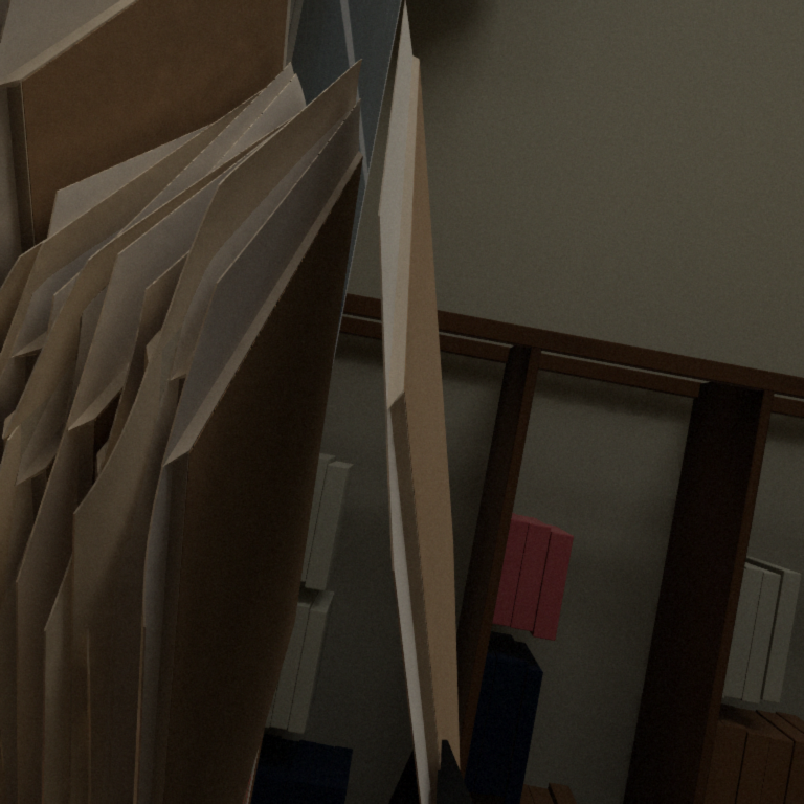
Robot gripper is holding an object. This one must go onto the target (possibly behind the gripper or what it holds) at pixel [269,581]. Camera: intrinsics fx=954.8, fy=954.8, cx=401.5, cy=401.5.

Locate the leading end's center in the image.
(430, 505)

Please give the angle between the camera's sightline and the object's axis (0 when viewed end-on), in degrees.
88

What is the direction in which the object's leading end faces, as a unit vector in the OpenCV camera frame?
[-1.00, 0.06, 0.07]

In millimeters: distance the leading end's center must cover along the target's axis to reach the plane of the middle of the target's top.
36.6 mm

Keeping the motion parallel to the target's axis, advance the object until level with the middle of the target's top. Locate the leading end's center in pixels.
(288, 478)

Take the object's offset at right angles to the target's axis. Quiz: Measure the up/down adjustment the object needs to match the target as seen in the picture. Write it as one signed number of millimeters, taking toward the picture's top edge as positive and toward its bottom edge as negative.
-26.1 mm

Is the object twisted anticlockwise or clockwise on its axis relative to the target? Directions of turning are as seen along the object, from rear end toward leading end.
anticlockwise

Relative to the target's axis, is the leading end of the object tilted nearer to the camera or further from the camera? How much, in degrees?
6 deg further

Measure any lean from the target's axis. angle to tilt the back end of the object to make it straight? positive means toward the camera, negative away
-6°

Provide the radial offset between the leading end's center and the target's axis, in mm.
26.3
